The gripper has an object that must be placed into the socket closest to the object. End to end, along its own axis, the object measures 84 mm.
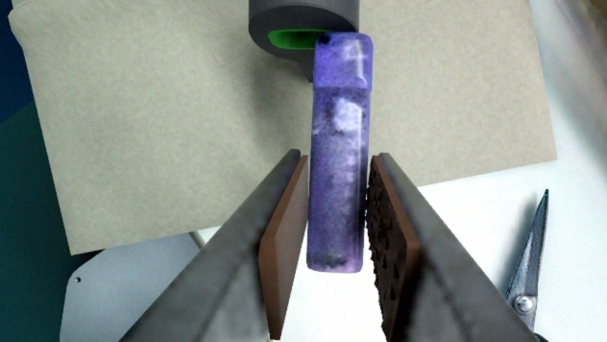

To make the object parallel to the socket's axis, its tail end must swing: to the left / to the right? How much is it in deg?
1° right
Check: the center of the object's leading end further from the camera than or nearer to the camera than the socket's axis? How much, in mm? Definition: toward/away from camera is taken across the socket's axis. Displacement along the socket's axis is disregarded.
4 mm nearer
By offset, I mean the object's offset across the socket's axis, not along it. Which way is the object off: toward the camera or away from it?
Toward the camera, 4 mm.
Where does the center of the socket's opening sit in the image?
[304, 40]
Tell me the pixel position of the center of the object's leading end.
[344, 38]
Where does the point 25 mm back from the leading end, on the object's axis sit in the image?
[341, 108]
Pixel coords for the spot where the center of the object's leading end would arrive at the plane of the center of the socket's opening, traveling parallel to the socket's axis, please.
[344, 35]
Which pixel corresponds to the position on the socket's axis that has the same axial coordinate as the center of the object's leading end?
[304, 42]
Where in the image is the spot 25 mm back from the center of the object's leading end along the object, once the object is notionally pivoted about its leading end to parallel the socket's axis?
[342, 108]
